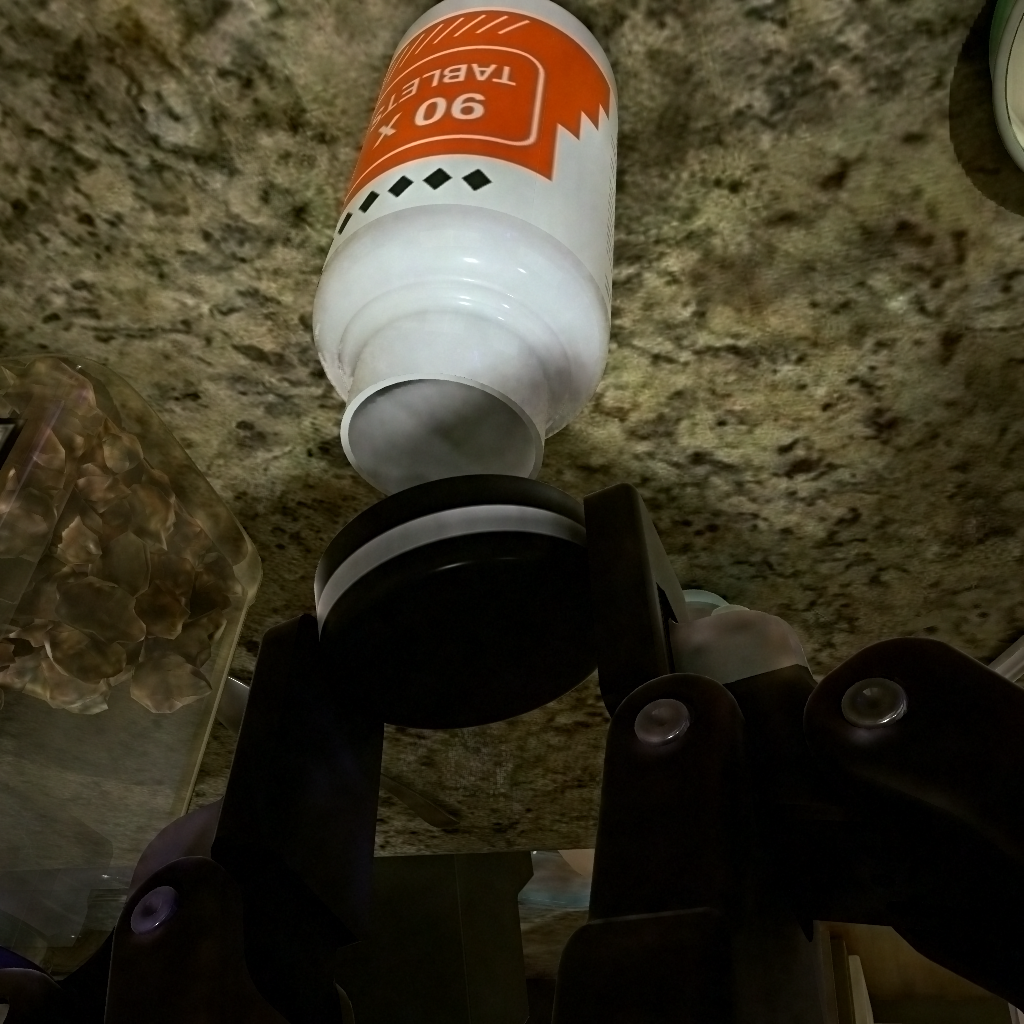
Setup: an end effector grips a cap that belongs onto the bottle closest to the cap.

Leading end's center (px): (460, 571)
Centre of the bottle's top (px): (441, 447)
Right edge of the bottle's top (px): (542, 464)
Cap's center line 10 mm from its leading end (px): (472, 630)
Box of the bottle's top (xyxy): [339, 373, 542, 511]
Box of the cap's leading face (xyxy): [315, 471, 599, 653]
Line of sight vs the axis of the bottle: 48 degrees
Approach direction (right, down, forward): [0.09, -0.77, 0.63]
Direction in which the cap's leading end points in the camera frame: [-0.20, -0.75, 0.64]
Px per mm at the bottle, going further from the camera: 4.3
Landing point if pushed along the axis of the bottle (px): (478, 447)
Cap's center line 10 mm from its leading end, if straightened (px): (451, 632)
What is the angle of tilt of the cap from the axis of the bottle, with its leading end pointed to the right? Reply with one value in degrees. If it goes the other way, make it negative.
-16
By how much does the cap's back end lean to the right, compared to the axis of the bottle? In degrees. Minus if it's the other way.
16
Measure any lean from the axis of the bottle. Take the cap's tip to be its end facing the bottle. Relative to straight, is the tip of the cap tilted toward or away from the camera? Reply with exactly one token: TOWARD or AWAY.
AWAY
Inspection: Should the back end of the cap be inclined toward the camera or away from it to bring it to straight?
The back end should be inclined 4° away from the camera.
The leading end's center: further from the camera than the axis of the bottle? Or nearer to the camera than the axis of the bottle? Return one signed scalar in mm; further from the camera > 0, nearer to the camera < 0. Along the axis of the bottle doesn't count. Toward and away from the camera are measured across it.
-1.6
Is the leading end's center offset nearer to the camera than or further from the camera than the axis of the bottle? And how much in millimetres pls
1.6 mm nearer
